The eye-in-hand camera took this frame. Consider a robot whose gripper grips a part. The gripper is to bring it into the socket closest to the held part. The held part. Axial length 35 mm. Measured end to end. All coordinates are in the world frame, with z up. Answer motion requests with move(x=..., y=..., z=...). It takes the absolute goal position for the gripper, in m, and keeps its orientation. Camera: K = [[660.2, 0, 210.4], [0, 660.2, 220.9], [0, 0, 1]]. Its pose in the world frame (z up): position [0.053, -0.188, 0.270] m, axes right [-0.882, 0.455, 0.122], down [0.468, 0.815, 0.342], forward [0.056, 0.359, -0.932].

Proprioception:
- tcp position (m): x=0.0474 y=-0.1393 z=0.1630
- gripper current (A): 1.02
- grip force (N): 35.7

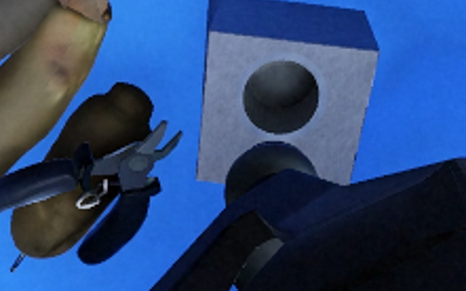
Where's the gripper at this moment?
x=0.0474 y=-0.1393 z=0.1630
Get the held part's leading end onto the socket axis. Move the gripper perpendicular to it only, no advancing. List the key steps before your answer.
Now at x=0.0474 y=-0.1393 z=0.1630
Move by x=0.0009 y=0.0031 z=-0.0004
x: 0.0474 + 0.0009 = 0.0483
y: -0.1393 + 0.0031 = -0.1362
z: 0.1630 - 0.0004 = 0.1626
=> move(x=0.0483, y=-0.1362, z=0.1626)
